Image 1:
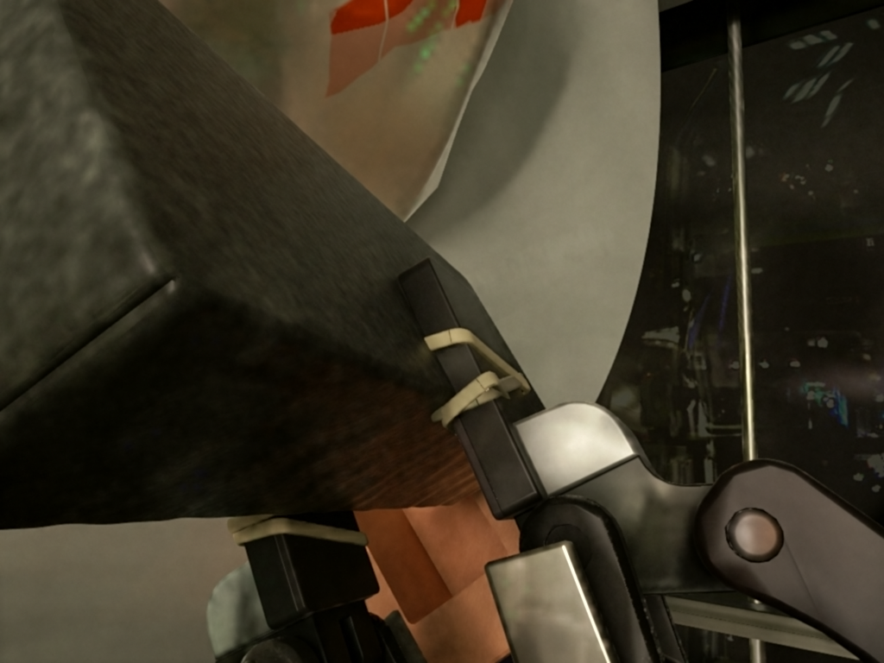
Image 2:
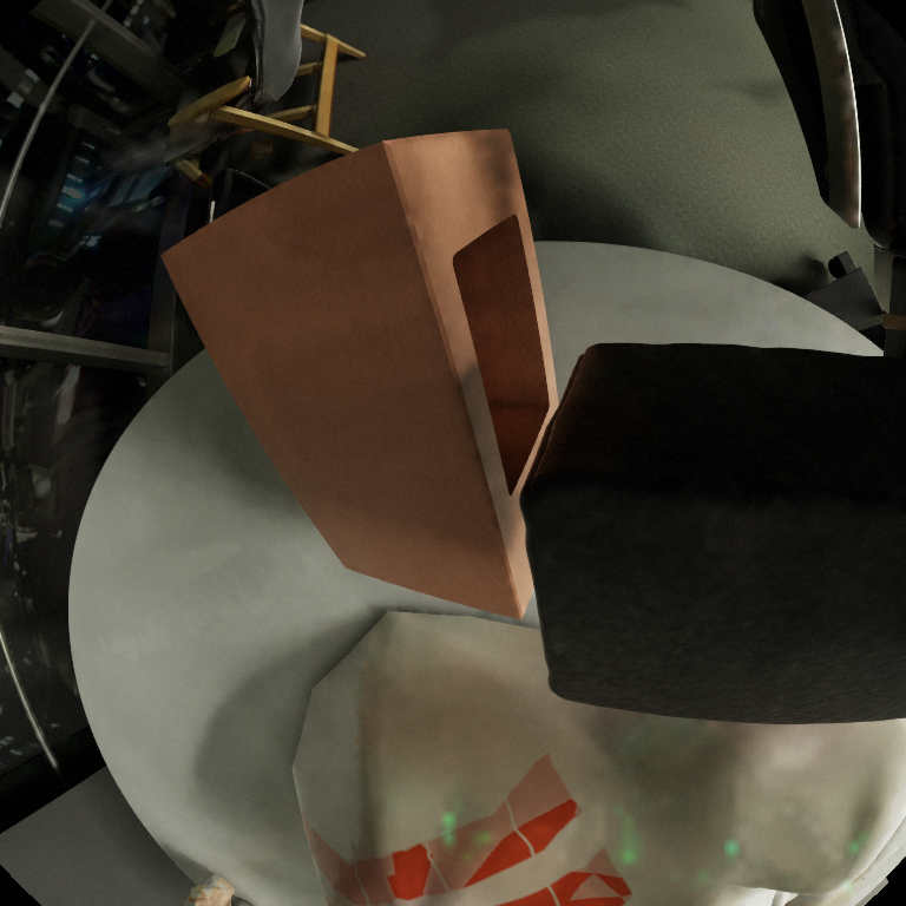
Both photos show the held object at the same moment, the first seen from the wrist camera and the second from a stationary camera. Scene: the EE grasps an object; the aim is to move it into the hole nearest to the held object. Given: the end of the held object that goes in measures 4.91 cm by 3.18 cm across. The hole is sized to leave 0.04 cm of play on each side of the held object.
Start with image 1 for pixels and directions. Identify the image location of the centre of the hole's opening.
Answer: (411, 508)

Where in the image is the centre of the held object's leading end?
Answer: (461, 389)

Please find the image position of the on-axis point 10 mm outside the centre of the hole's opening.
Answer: (395, 507)

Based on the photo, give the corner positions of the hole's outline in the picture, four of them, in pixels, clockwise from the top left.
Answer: (324, 467), (411, 400), (510, 555), (410, 627)

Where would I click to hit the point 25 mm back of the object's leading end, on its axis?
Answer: (423, 372)

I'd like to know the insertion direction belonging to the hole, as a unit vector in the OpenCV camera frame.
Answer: [0.35, 0.27, 0.90]

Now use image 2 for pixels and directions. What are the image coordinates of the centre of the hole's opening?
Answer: (515, 352)

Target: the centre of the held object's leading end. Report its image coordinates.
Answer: (564, 537)

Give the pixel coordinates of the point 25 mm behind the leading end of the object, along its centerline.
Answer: (733, 553)

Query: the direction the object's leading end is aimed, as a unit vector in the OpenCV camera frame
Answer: [-0.88, -0.05, 0.47]

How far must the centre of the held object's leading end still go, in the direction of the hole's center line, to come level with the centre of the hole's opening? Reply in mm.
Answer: 16.6 mm

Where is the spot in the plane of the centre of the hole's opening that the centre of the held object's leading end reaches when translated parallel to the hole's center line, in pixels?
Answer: (464, 520)

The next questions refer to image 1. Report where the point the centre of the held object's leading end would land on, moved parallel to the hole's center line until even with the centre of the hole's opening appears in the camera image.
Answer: (481, 400)

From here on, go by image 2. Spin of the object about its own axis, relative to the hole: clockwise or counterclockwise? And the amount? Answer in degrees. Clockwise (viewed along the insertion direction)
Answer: 6° clockwise

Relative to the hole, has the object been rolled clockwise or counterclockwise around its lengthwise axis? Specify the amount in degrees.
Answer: 6° clockwise

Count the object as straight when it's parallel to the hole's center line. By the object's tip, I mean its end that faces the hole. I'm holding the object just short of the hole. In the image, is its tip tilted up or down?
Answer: Down

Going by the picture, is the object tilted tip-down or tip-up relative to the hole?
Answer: tip-down

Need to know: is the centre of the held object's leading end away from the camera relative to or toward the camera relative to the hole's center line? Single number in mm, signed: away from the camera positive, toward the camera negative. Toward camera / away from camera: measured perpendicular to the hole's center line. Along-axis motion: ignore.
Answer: -17.4

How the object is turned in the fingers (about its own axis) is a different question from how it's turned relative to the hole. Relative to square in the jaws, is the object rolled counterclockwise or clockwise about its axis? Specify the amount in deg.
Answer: 4° counterclockwise

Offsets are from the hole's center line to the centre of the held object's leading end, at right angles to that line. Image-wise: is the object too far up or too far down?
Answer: Too far down

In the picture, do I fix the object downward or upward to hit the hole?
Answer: Fix it upward in the picture.

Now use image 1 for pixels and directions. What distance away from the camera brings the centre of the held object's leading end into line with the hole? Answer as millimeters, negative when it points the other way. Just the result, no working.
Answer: 11.5

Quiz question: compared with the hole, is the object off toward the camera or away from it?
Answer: Toward it
